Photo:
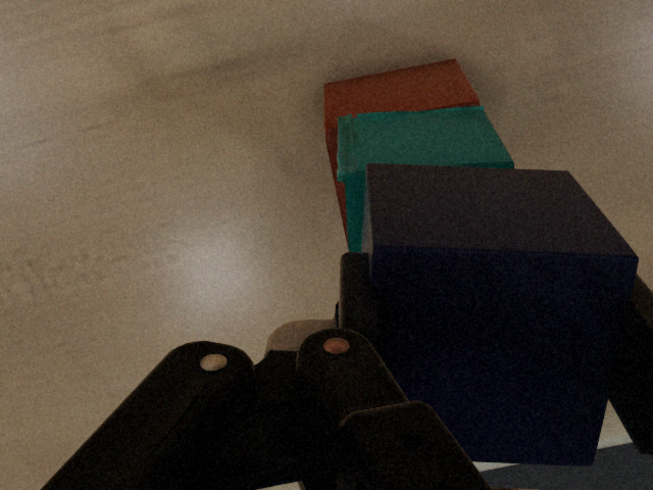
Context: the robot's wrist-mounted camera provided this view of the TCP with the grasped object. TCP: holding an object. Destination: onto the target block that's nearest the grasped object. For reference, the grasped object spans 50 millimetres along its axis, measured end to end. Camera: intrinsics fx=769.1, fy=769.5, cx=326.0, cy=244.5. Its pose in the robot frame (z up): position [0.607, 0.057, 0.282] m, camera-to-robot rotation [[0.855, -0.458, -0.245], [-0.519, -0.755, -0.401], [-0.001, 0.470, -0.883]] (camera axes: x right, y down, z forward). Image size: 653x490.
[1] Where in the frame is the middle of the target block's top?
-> (426, 242)
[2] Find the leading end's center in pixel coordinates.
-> (457, 257)
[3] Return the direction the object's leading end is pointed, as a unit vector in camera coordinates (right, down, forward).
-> [0.03, -0.41, 0.91]
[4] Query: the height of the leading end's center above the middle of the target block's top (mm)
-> 12 mm
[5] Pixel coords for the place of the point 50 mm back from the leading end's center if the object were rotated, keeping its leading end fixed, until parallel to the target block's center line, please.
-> (494, 378)
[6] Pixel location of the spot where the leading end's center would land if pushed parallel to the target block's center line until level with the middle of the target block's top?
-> (450, 235)
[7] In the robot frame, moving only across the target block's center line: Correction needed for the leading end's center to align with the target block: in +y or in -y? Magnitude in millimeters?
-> +y, 2 mm
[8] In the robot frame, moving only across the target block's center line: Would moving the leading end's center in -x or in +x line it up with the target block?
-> -x
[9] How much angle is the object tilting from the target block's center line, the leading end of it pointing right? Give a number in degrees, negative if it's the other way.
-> +0.3
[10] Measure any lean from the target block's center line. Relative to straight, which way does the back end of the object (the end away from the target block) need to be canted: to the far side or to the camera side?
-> Far side
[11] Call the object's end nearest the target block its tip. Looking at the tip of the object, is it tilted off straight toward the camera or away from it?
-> Away
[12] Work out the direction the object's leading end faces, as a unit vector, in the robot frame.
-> [-0.01, -0.07, -1.00]
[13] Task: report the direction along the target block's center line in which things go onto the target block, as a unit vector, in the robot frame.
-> [0.00, 0.00, -1.00]
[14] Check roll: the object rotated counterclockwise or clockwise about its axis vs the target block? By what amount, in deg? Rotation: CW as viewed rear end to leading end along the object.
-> Clockwise, 5.9°
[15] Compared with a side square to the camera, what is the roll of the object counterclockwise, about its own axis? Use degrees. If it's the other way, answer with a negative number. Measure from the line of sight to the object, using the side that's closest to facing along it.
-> -20.8
